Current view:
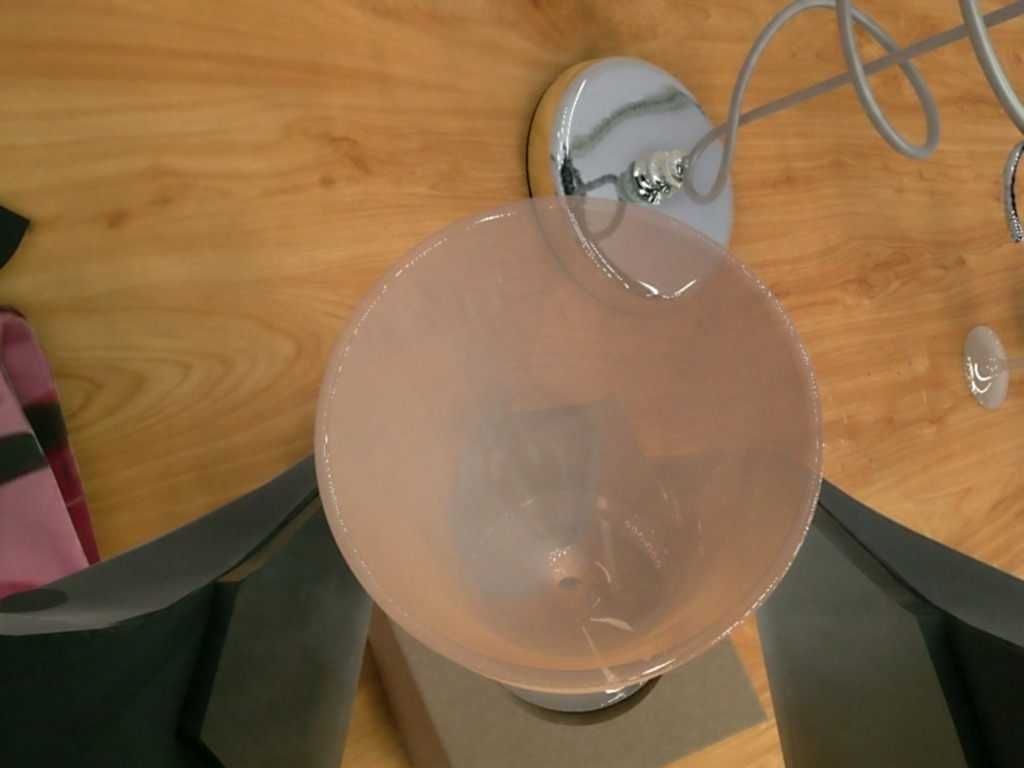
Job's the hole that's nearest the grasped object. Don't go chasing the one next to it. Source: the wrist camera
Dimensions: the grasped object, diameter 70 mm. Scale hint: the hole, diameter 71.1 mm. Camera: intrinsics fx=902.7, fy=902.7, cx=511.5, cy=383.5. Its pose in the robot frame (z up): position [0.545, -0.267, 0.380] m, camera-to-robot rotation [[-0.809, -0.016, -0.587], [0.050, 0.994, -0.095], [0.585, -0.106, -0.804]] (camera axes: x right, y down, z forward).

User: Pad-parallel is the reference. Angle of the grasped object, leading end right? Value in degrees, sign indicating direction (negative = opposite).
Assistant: 0.6

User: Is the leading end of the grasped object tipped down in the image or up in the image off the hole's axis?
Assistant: Down

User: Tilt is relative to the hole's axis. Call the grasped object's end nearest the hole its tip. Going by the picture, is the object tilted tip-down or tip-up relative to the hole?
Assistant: tip-down
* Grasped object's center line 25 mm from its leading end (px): [570, 589]

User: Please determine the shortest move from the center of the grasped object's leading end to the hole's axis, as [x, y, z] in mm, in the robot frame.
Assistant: [-0.5, 13.7, 0.4]
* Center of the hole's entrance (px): [574, 623]

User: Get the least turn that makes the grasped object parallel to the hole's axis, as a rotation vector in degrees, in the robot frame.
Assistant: [-10, 0, 8]

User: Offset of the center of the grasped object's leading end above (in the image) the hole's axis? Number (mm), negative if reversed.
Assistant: 13.6
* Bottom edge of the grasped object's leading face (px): [571, 710]
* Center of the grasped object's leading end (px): [571, 596]

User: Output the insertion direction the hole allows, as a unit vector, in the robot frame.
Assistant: [-0.63, 0.00, -0.77]
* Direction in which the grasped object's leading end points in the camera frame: [0.07, 0.31, 0.95]

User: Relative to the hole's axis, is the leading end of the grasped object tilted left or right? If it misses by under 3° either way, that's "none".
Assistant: none

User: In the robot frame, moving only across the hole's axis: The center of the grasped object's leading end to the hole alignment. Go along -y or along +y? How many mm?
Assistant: 13.7 mm +y

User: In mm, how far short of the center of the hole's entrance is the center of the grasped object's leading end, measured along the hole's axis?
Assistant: Can't tell exactly from nearly end-on: about 26 to 60 mm. A look from the side would settle it.
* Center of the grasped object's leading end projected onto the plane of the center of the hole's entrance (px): [570, 584]
